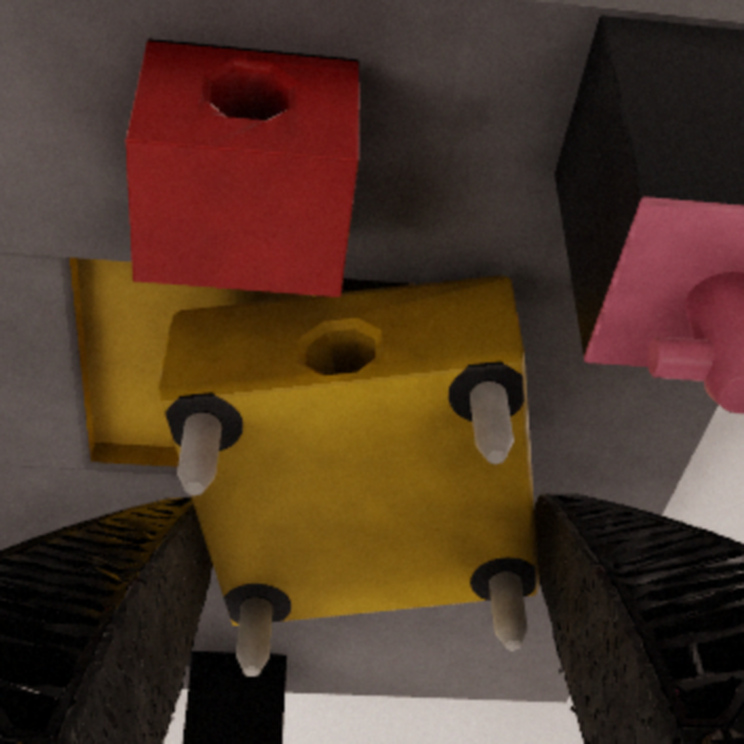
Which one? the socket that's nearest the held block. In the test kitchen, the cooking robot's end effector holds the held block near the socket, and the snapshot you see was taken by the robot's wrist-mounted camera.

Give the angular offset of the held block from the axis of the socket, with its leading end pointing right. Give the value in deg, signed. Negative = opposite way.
0

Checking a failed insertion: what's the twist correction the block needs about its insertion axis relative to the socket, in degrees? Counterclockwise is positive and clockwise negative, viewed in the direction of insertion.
-13°

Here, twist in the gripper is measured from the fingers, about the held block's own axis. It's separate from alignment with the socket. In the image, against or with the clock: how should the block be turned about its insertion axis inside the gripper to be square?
with the clock

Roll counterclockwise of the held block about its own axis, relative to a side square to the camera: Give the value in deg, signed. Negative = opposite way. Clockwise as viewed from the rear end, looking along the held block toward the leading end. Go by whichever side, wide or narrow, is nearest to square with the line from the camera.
7

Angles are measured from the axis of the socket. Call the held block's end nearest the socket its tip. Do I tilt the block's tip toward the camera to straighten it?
Yes.

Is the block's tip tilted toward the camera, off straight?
No.
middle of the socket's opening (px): [239, 385]
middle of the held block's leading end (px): [362, 412]
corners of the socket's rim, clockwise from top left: [62, 258], [419, 285], [380, 485], [86, 469]
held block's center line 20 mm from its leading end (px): [364, 513]
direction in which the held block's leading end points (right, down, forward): [-0.04, -0.62, 0.79]
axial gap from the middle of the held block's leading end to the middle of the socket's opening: 5 mm
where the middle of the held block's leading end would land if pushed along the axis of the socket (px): [363, 384]
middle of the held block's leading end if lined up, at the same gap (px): [236, 413]
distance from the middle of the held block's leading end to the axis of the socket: 18 mm
